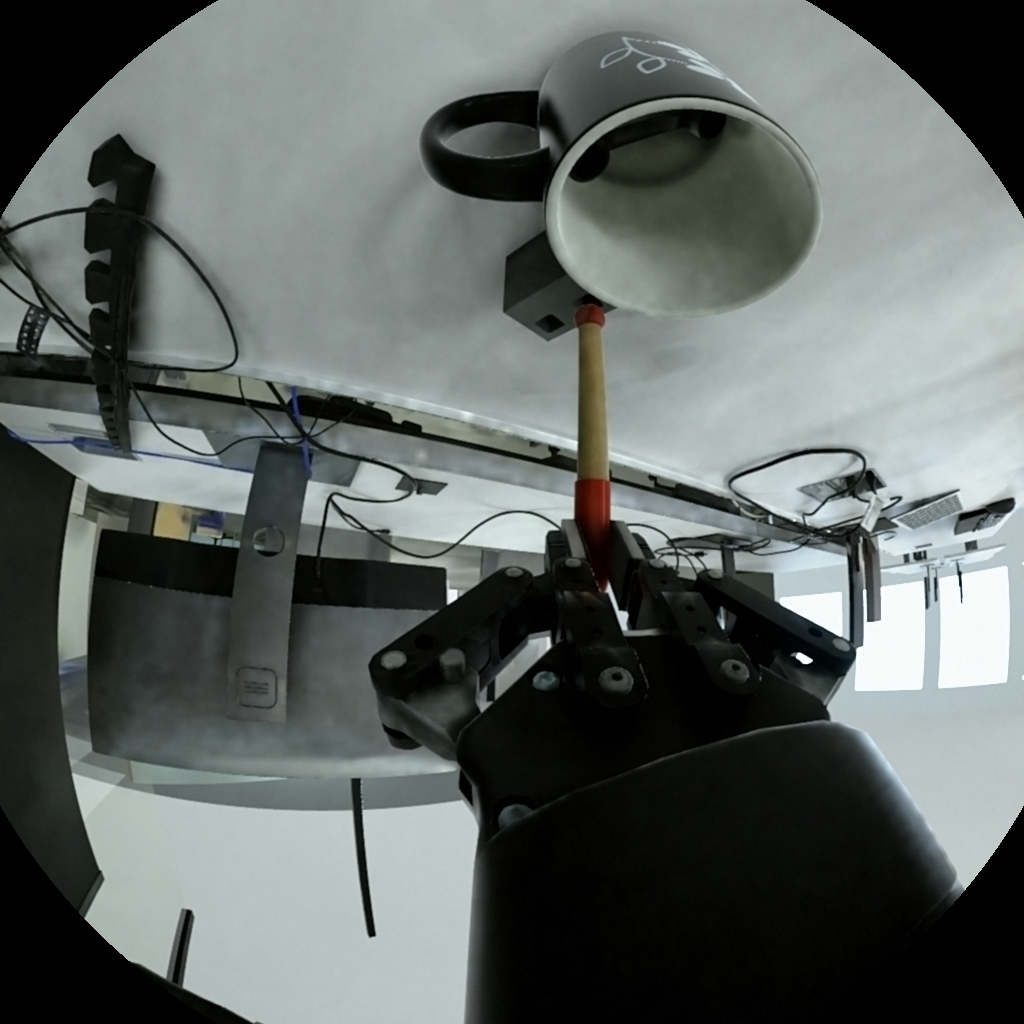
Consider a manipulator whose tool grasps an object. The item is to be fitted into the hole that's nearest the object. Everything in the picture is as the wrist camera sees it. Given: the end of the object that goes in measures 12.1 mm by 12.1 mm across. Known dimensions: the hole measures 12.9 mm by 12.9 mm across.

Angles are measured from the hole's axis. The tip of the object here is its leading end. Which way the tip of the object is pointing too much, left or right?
It points too much to the right.
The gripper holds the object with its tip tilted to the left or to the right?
The tip is tilted to the right.
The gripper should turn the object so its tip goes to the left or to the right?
So the tip goes to the left.
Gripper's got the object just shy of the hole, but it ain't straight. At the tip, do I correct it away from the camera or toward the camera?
Away
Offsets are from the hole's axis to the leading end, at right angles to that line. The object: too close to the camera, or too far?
Too close
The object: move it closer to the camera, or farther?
Farther
